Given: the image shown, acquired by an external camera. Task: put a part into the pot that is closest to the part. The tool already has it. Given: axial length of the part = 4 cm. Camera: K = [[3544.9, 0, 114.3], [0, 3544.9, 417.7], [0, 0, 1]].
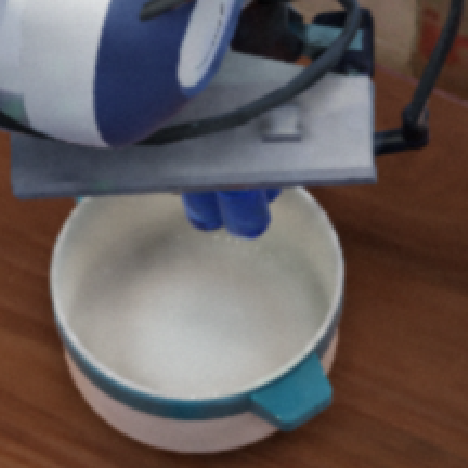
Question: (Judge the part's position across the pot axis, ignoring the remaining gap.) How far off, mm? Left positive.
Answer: -18 mm

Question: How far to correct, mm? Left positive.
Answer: 18 mm

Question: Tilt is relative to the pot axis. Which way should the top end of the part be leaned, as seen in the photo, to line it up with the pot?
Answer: Right

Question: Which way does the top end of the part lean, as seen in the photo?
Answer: Left

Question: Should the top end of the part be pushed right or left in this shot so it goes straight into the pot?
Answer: Right.

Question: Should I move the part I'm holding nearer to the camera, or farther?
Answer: I should move it nearer.
